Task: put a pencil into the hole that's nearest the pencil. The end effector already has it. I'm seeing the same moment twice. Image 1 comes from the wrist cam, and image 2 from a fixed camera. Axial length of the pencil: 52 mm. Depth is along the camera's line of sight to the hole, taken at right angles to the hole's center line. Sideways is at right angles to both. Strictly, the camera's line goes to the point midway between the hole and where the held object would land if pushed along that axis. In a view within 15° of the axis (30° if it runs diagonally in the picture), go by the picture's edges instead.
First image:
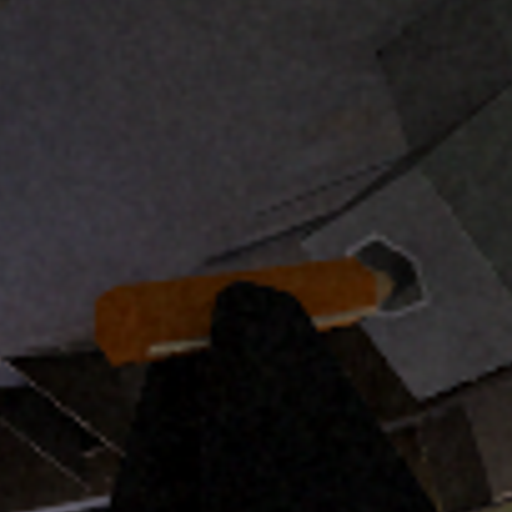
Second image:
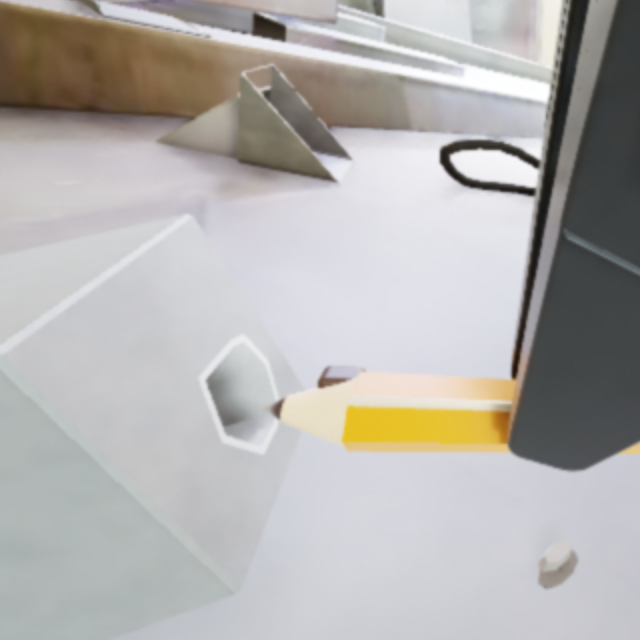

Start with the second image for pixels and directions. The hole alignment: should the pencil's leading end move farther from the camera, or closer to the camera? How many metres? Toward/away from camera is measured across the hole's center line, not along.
farther, 0.0046 m
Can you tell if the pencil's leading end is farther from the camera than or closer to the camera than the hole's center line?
closer
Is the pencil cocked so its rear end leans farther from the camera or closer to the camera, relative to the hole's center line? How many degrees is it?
farther, 9°
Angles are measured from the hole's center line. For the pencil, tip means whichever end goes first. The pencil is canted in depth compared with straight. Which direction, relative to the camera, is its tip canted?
Toward the camera
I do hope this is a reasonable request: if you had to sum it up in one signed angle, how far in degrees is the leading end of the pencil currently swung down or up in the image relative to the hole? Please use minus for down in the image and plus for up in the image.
+22°
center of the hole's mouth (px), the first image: (386,278)
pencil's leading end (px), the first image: (396,282)
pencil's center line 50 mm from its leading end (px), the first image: (128,324)
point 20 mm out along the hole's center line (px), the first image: (315,344)
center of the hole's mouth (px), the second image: (246,394)
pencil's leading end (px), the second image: (262,408)
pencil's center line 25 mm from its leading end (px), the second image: (475,414)
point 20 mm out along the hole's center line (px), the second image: (405,347)
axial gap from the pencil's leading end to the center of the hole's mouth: 0.0039 m
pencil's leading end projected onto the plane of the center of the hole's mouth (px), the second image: (226,418)
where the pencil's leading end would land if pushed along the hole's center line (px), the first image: (409,270)
